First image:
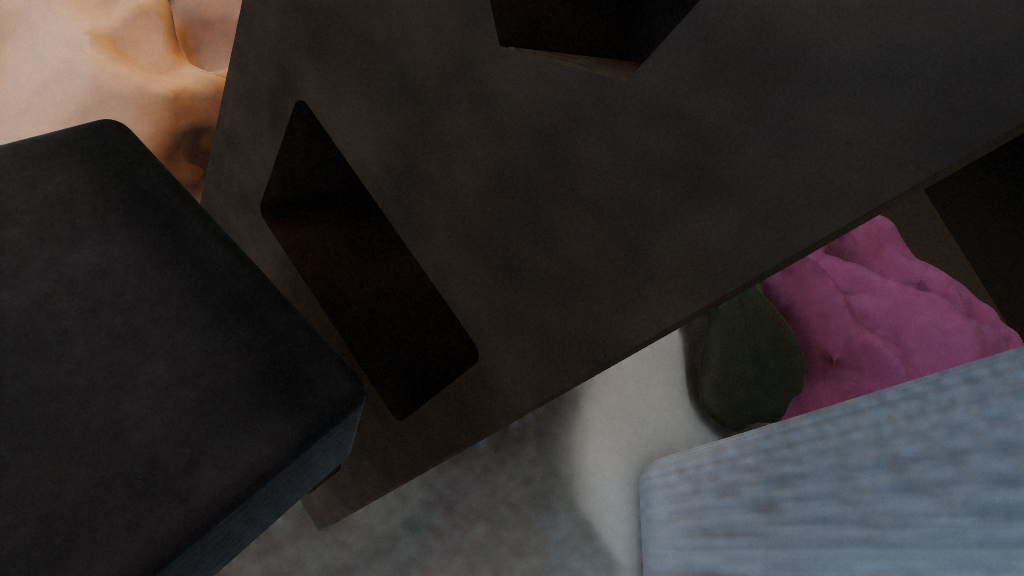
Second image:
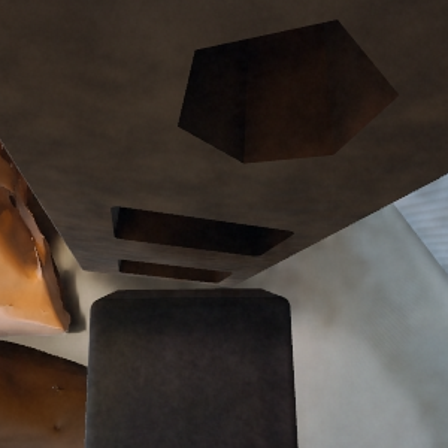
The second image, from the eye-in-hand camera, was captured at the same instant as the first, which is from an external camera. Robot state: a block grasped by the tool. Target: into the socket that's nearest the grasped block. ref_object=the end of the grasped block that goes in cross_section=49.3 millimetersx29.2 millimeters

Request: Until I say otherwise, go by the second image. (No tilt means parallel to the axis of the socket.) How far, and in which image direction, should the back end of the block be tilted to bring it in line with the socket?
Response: 5° to the left
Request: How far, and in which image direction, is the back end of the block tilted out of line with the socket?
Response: 5° to the right
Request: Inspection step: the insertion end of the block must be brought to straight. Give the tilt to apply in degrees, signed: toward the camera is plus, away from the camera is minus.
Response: -13°
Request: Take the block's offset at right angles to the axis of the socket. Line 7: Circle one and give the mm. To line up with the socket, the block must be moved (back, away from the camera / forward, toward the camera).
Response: Back, away from the camera, 1.5 mm
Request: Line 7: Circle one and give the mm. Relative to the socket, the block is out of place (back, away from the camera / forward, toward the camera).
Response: Forward, toward the camera, 1.5 mm
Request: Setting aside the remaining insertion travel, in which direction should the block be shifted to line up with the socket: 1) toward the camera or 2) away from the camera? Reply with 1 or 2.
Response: 2
